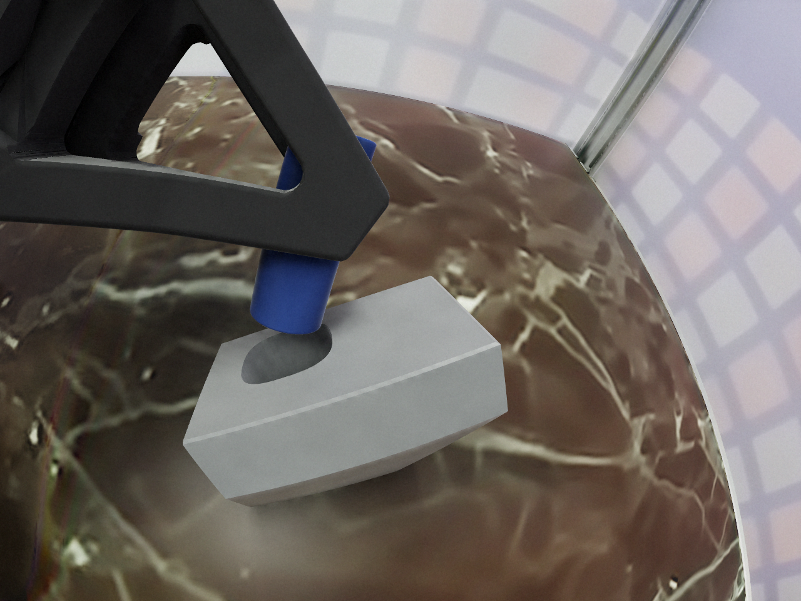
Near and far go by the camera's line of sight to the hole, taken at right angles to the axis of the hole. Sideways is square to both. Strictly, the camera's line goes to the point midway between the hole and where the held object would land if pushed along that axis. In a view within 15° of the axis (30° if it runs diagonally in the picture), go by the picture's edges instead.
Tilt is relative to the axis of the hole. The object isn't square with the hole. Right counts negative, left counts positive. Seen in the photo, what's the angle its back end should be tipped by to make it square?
31.3°

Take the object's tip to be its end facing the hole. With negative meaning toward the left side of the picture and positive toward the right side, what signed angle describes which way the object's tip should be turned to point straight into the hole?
+31.3°

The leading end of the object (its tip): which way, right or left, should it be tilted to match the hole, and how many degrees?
Right, 31.3°

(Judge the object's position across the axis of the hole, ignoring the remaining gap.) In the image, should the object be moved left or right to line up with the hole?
Left

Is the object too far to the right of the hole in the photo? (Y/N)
Y
